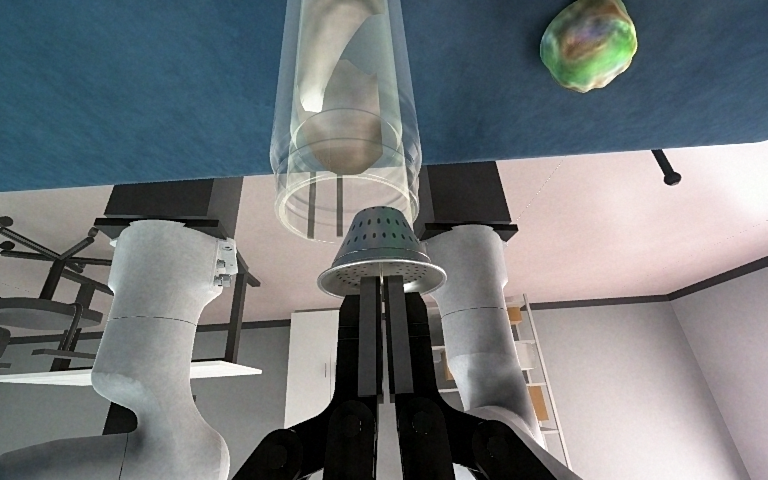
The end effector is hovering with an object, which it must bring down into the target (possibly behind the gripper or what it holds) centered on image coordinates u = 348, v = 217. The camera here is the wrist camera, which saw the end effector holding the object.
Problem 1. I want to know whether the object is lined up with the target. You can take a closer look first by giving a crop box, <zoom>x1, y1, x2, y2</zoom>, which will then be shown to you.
<zoom>230, 90, 540, 400</zoom>
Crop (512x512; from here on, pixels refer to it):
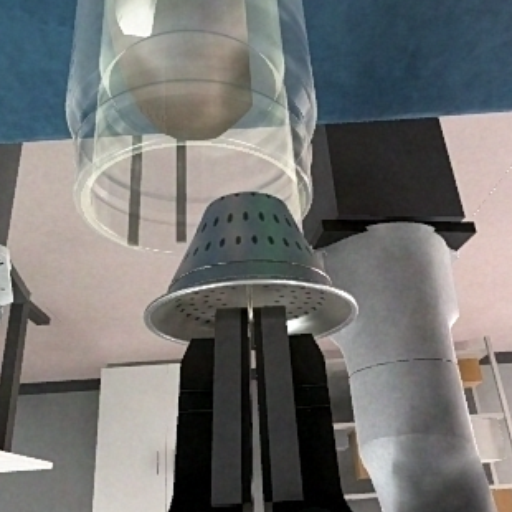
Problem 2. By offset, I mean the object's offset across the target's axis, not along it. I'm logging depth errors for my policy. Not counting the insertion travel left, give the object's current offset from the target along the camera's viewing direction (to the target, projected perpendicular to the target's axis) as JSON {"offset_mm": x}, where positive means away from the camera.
{"offset_mm": 2}
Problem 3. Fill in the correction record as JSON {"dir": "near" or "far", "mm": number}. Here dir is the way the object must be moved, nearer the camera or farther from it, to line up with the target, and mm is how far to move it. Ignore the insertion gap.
{"dir": "near", "mm": 2}
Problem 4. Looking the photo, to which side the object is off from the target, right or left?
Right
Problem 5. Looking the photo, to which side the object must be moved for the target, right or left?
Left
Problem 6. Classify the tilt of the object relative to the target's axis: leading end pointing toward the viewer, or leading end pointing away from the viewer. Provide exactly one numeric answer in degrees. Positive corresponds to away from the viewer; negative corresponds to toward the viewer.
0
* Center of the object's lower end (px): [246, 213]
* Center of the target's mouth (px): [195, 210]
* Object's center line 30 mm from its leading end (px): [252, 334]
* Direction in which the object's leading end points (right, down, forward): [-0.05, -0.90, 0.44]
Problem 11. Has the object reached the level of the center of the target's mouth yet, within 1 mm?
Yes
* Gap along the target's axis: 0 mm
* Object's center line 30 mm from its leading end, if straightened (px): [254, 334]
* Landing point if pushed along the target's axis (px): [246, 212]
